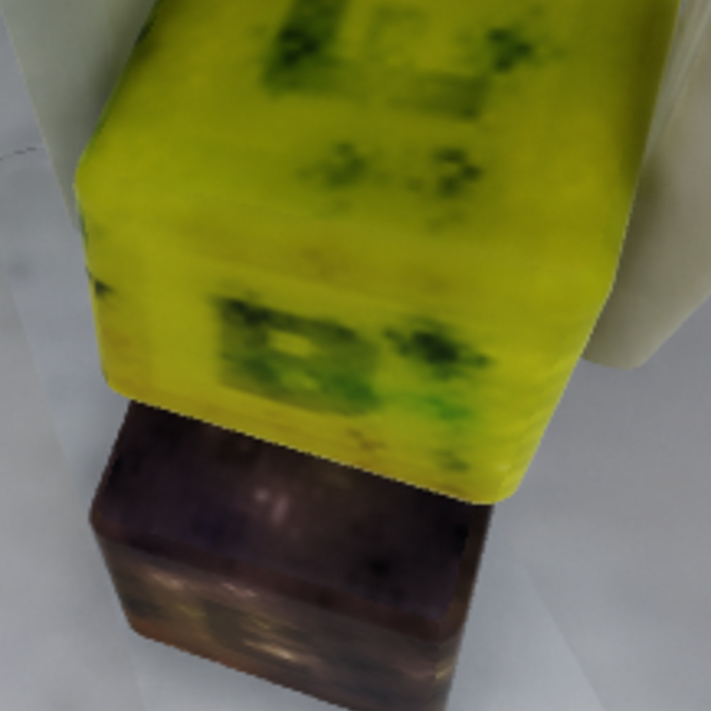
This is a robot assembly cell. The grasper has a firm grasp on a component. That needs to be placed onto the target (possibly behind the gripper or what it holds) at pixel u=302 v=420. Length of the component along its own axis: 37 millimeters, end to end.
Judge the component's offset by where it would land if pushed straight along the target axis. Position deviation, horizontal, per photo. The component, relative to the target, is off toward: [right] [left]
Right
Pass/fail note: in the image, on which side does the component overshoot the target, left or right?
Right
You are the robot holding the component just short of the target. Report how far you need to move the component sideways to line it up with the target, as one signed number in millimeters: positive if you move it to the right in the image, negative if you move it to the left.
-4 mm
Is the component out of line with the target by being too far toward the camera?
No
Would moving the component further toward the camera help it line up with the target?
Yes
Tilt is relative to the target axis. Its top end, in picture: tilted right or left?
right
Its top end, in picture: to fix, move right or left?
left
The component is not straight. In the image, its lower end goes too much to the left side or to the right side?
left
